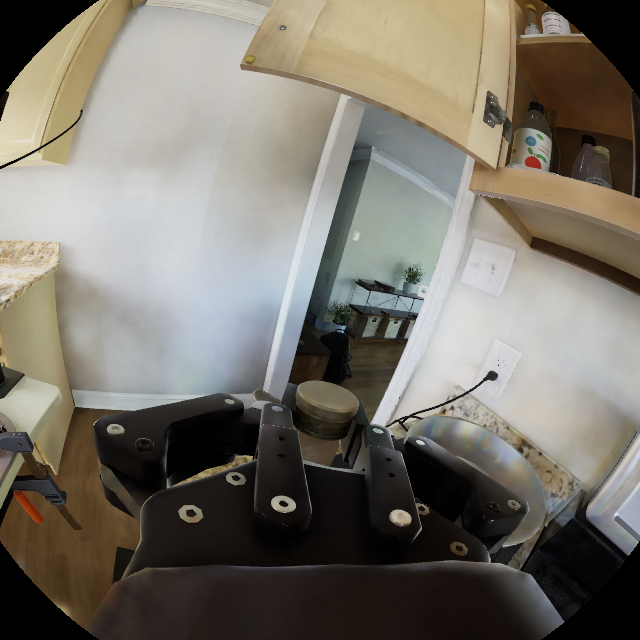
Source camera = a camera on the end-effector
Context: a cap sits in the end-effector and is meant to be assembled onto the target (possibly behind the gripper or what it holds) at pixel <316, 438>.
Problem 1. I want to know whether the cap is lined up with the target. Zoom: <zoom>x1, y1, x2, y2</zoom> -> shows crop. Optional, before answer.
<zoom>260, 370, 360, 470</zoom>
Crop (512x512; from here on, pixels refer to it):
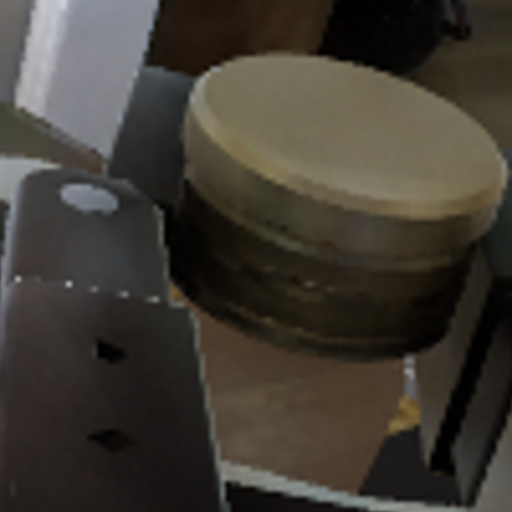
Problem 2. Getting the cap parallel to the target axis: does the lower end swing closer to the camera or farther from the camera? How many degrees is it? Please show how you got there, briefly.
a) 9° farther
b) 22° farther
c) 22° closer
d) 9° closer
If it were straight, the cap would be seen about 51° from end-on
It's seen about 60° from end-on
Its tail end leans 60 - 51 = 9° farther from the camera, so its lower end points closer to the camera
Final answer: a
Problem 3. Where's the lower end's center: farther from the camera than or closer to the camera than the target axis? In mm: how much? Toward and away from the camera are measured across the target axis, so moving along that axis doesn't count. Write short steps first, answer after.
Lower end at x=308, y=269, target at x=287, y=351
Gap along the axis ≈ 8.0 mm
Pushed straight on, it lands at x=287, y=325
Its miss has a component of 24.1 px farther from the camera
Scale that way ≈ 6.55 px/mm
Offset = 24.1 / 6.55 = 3.7 mm
Final answer: 3.7 mm farther
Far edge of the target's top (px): x=315, y=277
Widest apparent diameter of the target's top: 249 px
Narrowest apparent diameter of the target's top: 165 px
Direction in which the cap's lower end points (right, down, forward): [-0.25, 0.95, 0.16]
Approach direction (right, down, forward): [-0.27, 0.91, 0.32]
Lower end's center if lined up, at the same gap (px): x=308, y=295
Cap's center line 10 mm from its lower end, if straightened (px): x=336, y=194
